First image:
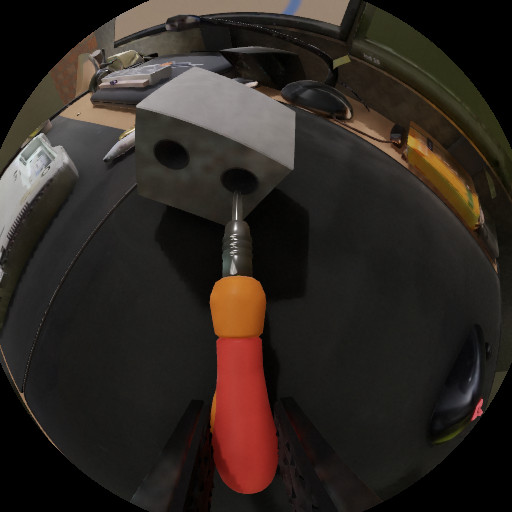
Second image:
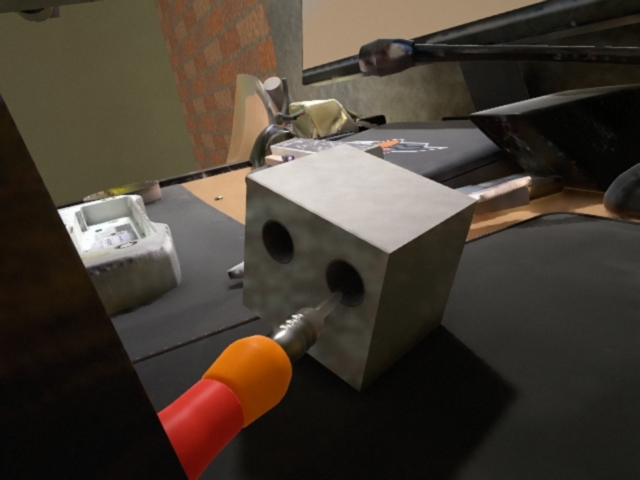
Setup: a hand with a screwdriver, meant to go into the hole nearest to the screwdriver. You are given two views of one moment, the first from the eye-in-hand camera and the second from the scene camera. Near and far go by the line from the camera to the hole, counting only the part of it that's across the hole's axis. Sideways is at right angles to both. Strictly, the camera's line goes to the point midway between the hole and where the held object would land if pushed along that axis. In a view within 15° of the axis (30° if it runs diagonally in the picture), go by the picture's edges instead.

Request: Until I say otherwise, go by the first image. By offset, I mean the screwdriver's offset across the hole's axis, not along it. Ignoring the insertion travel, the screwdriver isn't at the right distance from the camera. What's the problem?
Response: It's too far from the camera.
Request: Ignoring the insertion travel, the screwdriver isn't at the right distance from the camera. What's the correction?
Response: Bring it closer to the camera.
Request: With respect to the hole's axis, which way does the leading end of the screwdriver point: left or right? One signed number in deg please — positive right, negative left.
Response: -11
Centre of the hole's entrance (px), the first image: (239, 182)
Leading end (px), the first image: (237, 188)
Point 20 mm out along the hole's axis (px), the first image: (227, 226)
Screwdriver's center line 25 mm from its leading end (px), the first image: (237, 249)
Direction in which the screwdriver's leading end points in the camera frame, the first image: [-0.04, -0.94, 0.34]
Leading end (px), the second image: (341, 292)
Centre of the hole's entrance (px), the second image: (344, 283)
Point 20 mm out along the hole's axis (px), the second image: (296, 312)
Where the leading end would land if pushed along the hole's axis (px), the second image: (345, 290)
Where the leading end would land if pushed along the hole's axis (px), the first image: (238, 185)
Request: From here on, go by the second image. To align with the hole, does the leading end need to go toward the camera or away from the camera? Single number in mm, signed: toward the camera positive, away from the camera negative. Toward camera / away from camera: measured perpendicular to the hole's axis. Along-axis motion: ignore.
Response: 1.4
